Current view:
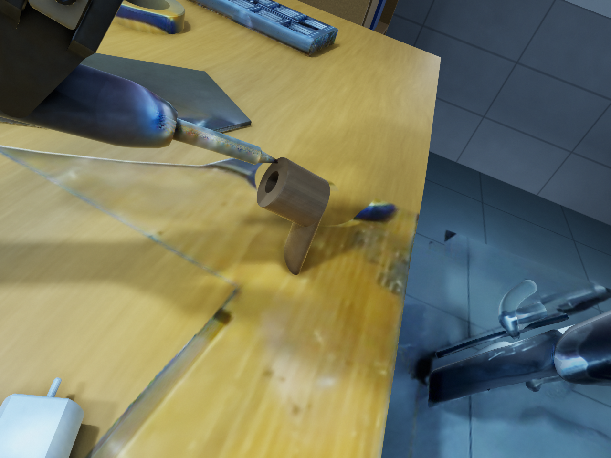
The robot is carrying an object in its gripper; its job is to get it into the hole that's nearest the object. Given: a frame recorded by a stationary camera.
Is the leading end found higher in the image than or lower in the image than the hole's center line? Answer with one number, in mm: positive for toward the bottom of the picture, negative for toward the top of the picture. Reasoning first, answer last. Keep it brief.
Leading end at (278, 162), hole at (271, 181)
Gap along the axis ≈ 2.4 mm
Pushed straight in, it lands at (283, 164)
Its miss has a component of 20.5 px toward the top of the picture
Scale that way ≈ 2.58 px/mm
Offset = 20.5 / 2.58 = 7.9 mm
Answer: -7.9
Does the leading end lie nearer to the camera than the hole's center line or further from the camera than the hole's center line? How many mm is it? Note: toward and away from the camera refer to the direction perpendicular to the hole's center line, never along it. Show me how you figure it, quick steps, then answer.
Leading end at (278, 162), hole at (271, 181)
Gap along the axis ≈ 2.4 mm
Pushed straight in, it lands at (283, 164)
Its miss has a component of 2.6 px nearer to the camera
Scale that way ≈ 1.05 px/mm
Offset = 2.6 / 1.05 = 2.5 mm
Answer: Nearer, 2.5 mm
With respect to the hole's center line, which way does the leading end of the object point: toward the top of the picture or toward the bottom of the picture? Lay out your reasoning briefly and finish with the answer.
Leading end at (278, 162)
50 mm back along its center line: (141, 123)
If it were straight, that would be at (151, 93)
The difference has a component of 31.5 px toward the bottom of the picture
At about 3.13 px/mm, that's 31.5 / 3.13 = 10.1 mm
Its back end leans asin(10.1 / 50) = 12° that way, so its leading end points toward the top of the picture
Answer: Up
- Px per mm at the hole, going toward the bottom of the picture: 2.6
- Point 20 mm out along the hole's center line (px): (226, 159)
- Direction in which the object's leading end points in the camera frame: [0.85, 0.17, 0.50]
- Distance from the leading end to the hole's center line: 8.3 mm
